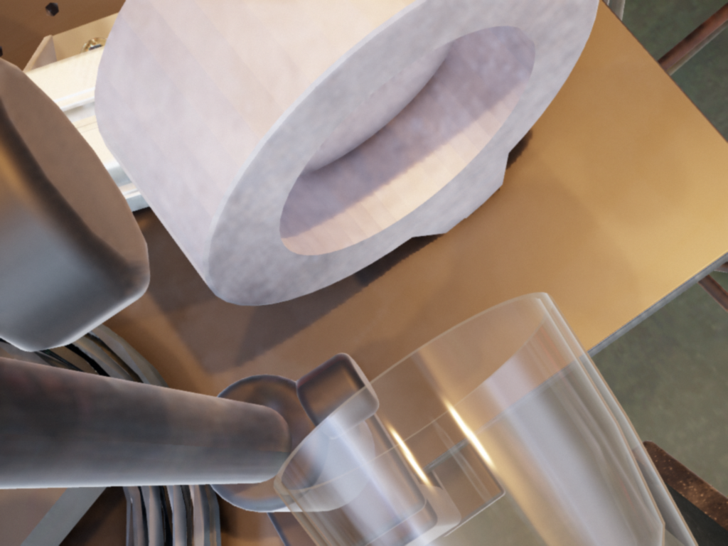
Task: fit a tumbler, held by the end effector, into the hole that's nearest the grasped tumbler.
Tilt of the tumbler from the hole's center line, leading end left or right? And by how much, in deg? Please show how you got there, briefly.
Leading end at (416, 397)
30 mm back along its center line: (493, 507)
If it were straight, that would be at (499, 503)
The difference has a component of 6.6 px left
At about 4.51 px/mm, that's 6.6 / 4.51 = 1.5 mm
Its rear end leans asin(1.5 / 30) = 3° that way, so its leading end points right
So: Right, 3°

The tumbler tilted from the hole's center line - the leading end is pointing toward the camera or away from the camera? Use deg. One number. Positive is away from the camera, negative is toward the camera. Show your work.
If it were straight, the tumbler would be seen about 80° from end-on
It's seen about 78° from end-on
Its rear end leans 80 - 78 = 2° toward the camera, so its leading end points away from the camera
So: 2
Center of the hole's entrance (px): (410, 148)
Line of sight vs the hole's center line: 69°
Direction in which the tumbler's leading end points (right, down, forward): [-0.55, -0.77, 0.32]

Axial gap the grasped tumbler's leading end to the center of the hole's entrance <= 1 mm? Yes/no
No
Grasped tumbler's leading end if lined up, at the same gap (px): (540, 301)
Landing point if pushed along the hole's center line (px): (292, 237)
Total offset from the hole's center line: 36.4 mm
